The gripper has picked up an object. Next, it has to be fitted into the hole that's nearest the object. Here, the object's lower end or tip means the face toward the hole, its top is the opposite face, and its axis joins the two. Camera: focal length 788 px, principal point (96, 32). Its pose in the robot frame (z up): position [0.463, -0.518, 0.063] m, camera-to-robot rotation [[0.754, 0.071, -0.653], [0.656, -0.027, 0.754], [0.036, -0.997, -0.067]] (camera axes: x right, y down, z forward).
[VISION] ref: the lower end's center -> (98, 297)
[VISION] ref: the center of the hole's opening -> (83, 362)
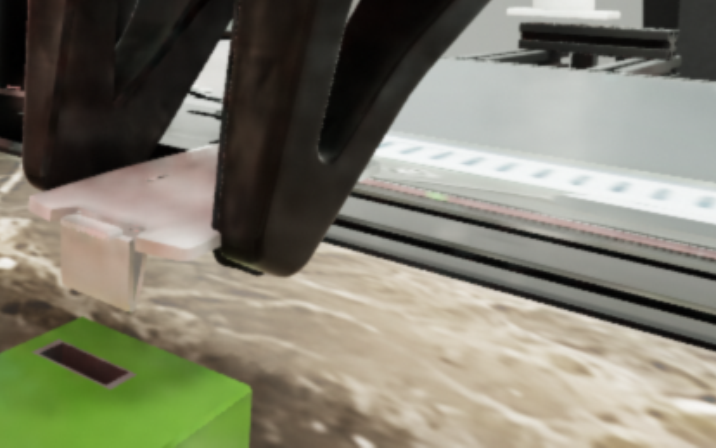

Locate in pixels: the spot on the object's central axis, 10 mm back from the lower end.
(102, 215)

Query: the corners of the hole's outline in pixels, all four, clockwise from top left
(39, 353), (62, 342), (128, 372), (106, 385)

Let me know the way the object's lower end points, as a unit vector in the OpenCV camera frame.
[-0.05, 0.99, 0.09]

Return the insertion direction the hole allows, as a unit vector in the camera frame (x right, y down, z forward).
[-0.04, 1.00, 0.07]

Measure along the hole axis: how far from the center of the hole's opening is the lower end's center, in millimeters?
11.0 mm

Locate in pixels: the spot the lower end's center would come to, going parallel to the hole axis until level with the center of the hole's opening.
(95, 387)

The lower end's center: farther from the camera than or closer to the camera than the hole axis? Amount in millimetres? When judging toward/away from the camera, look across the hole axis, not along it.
closer, 5.9 mm

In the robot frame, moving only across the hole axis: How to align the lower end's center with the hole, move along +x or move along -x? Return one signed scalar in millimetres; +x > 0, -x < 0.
-5.1

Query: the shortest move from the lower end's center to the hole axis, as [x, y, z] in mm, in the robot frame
[-5.1, 3.4, 0.0]

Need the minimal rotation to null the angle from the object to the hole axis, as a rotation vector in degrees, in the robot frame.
[-1, -1, 0]

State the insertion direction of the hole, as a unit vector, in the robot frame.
[0.00, 0.00, -1.00]

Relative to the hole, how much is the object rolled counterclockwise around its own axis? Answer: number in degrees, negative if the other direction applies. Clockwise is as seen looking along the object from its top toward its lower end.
1
